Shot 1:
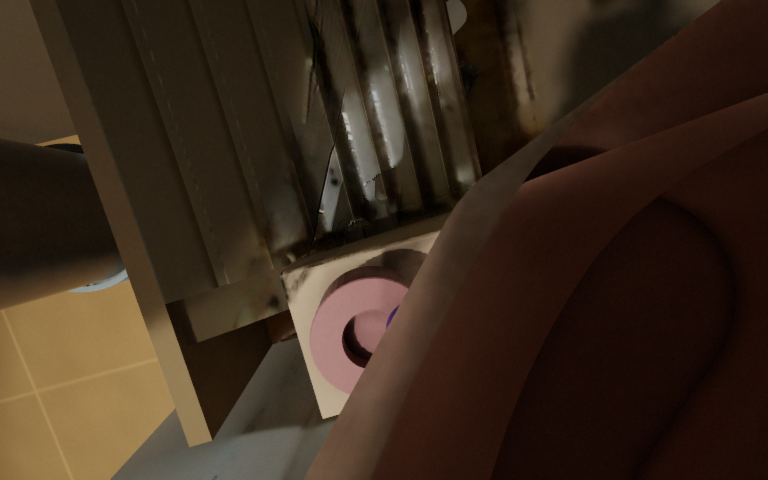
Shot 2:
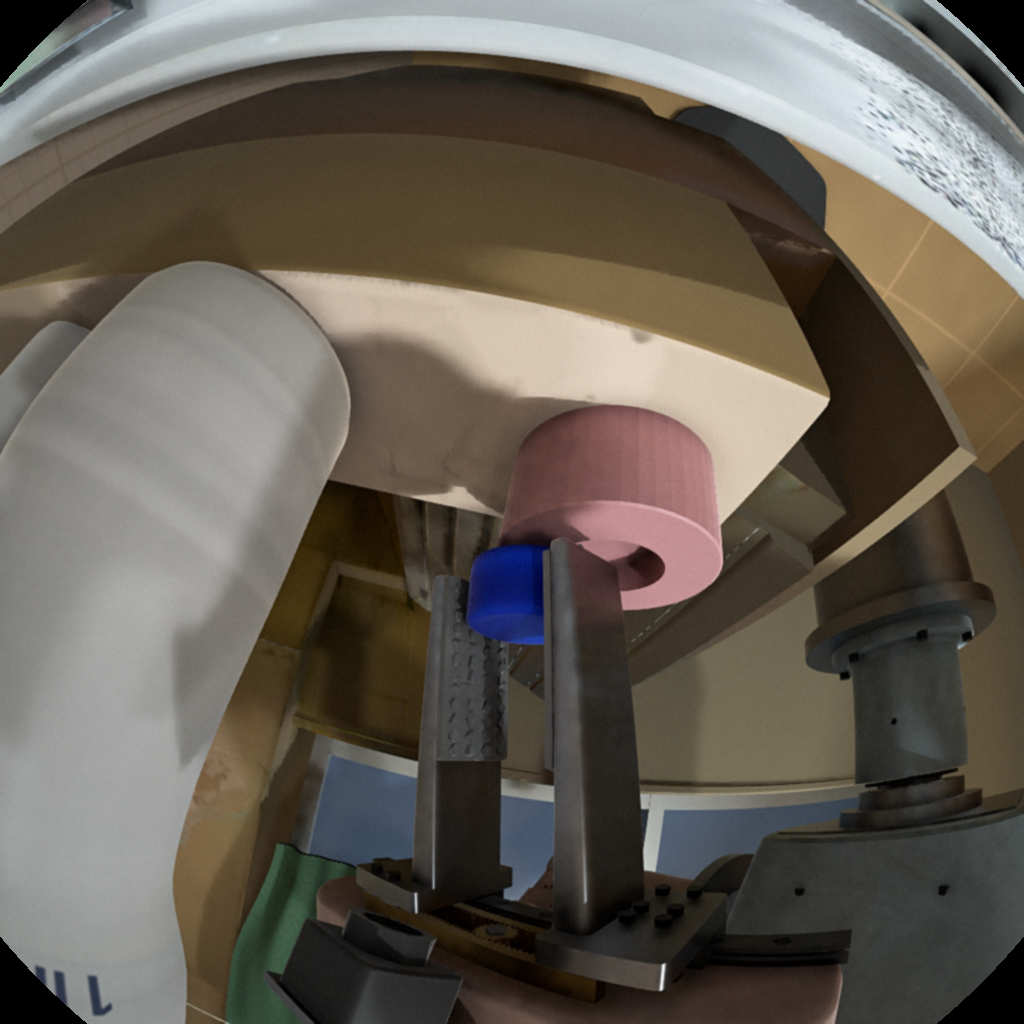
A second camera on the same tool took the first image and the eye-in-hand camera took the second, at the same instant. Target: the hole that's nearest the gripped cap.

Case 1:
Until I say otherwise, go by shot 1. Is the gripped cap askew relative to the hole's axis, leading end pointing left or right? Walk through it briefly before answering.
Leading end at (416, 330)
10 mm back along its center line: (418, 338)
If it were straight, that would be at (420, 338)
The difference has a component of 2.1 px left
At about 2.13 px/mm, that's 2.1 / 2.13 = 1.0 mm
Its tail end leans asin(1.0 / 10) = 6° that way, so its leading end points right
Answer: right
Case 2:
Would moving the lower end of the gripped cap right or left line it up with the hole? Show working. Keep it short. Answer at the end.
Leading end at (416, 330), hole at (373, 339)
Gap along the axis ≈ 5.5 mm
Pushed straight in, it lands at (415, 326)
Its miss has a component of 43.6 px right
Scale that way ≈ 1.95 px/mm
Offset = 43.6 / 1.95 = 22.4 mm
Answer: left
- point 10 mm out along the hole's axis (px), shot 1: (374, 347)
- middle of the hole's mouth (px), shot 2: (609, 568)
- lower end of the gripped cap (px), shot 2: (528, 571)
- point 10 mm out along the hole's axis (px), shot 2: (606, 600)
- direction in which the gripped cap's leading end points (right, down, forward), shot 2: [0.07, -0.85, 0.52]
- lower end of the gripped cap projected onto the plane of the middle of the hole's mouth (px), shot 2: (531, 553)
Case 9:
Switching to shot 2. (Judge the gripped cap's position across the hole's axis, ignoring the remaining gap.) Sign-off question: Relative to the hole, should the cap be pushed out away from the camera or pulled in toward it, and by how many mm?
Out away from the camera, 3.5 mm
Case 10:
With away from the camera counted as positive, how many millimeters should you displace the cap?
3.5 mm
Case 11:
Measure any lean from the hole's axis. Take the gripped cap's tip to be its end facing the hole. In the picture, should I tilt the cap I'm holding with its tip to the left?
No
